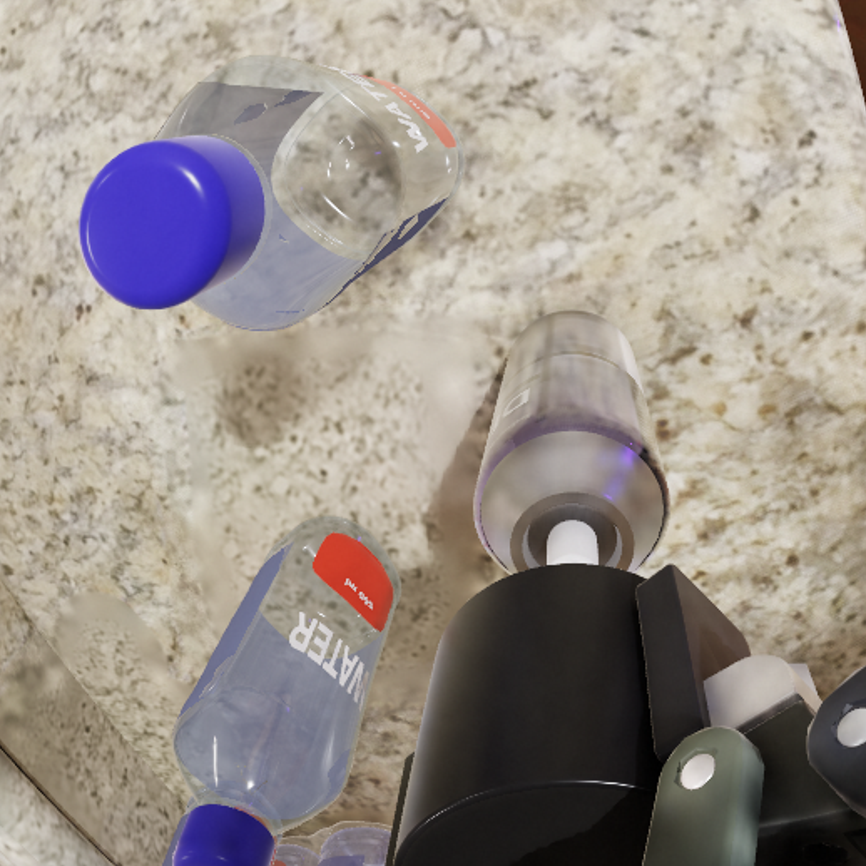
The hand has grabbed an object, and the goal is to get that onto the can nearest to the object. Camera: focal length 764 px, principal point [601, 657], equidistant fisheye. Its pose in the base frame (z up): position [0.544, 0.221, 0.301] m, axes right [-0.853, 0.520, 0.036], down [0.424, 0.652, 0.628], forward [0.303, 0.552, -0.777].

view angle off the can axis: 33 degrees
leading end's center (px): [574, 682]
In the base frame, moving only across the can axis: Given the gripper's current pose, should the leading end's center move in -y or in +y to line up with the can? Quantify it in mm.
+y, 2.0 mm
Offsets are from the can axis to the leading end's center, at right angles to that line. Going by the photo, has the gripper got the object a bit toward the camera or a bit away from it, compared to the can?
A bit toward the camera, 2.6 mm.
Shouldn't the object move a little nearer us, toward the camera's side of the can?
No
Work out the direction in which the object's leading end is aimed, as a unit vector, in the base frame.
[-0.01, 0.01, -1.00]
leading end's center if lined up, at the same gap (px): [573, 693]
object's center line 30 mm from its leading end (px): [574, 809]
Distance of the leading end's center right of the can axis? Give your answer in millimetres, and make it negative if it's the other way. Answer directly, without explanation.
+0.2
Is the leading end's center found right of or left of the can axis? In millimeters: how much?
right, 0.2 mm
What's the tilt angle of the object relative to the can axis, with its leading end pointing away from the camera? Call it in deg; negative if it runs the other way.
0
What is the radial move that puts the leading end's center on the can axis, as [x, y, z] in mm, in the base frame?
[1.5, 2.0, 0.0]
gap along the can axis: 38.2 mm
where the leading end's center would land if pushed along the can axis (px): [573, 570]
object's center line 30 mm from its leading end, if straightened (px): [576, 809]
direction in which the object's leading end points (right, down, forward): [-0.03, -0.63, 0.78]
